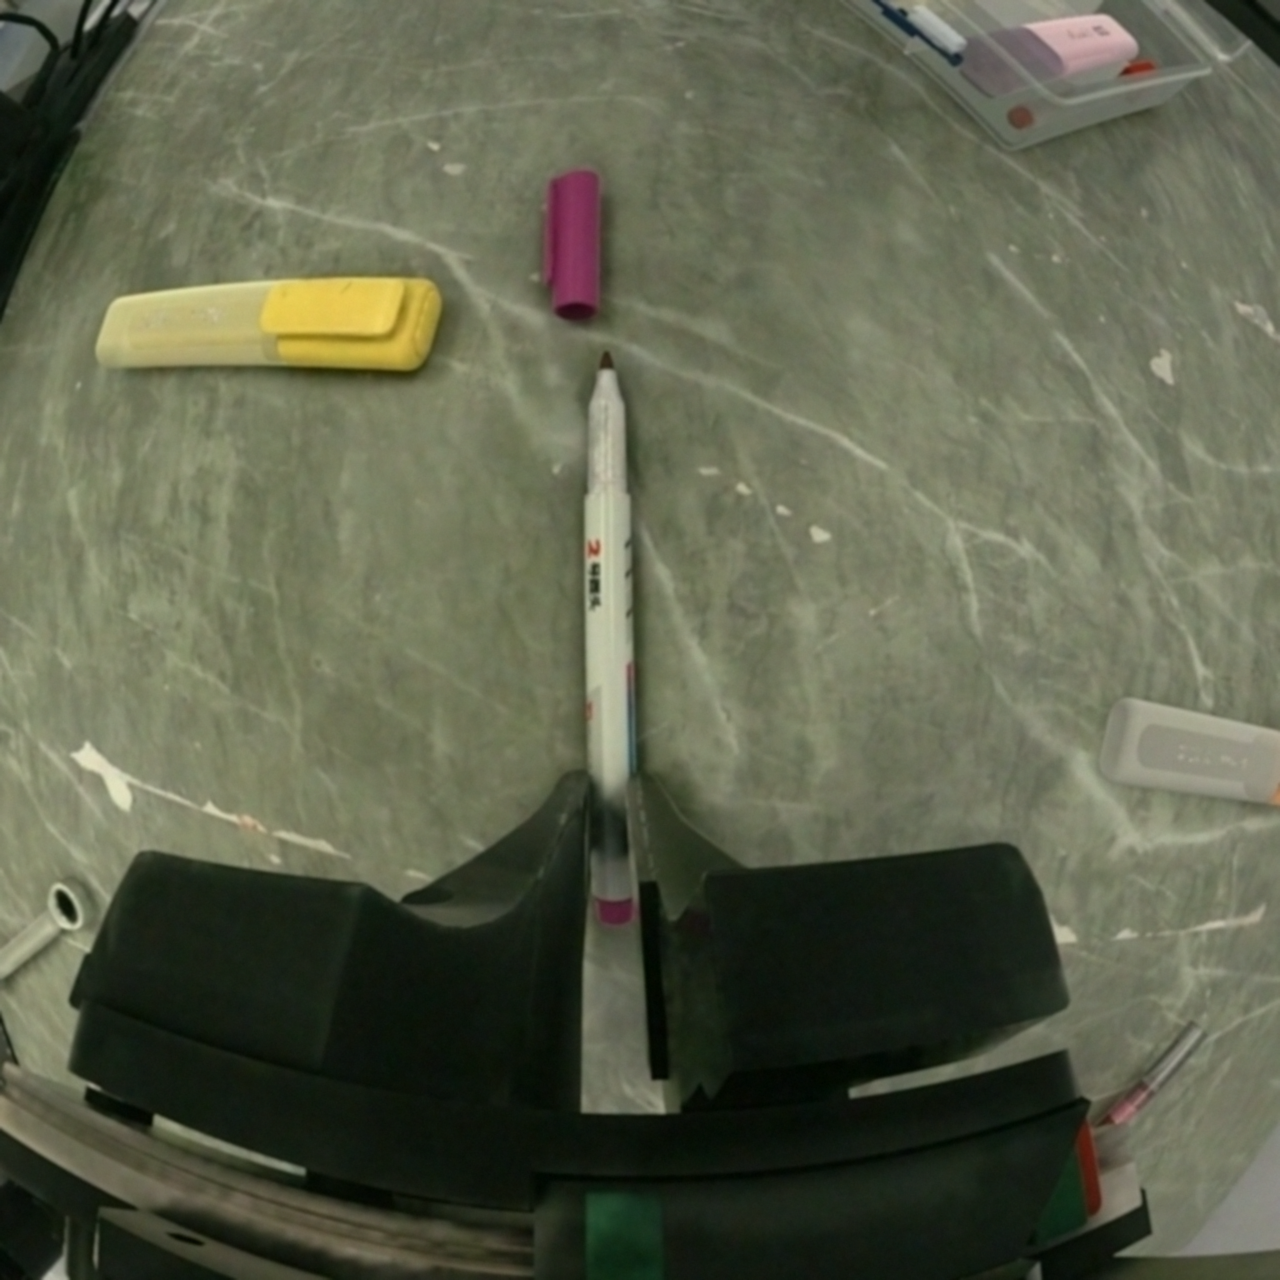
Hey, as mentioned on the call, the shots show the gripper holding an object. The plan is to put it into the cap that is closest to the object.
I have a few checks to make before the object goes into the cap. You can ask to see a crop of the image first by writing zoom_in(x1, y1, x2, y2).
zoom_in(480, 260, 700, 480)
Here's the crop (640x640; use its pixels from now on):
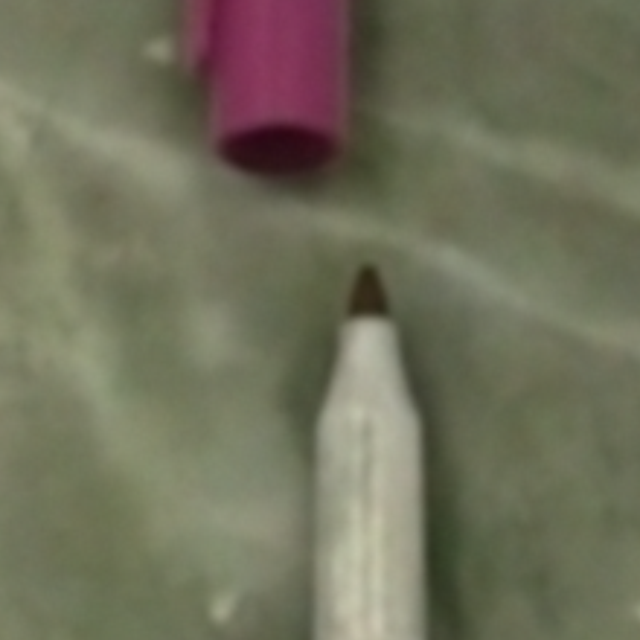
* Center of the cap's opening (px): [278, 150]
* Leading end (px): [368, 264]
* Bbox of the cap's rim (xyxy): [221, 125, 335, 174]
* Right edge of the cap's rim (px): [336, 149]
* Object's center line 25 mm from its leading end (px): [369, 559]
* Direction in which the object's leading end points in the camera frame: [-0.01, -1.00, -0.06]
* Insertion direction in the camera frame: [-0.03, -1.00, -0.05]
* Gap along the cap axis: 11 mm
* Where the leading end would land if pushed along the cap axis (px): [366, 147]
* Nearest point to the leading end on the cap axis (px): [278, 267]

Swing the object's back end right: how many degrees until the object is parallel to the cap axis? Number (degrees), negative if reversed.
1

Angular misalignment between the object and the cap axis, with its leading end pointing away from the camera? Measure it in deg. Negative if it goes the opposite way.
0
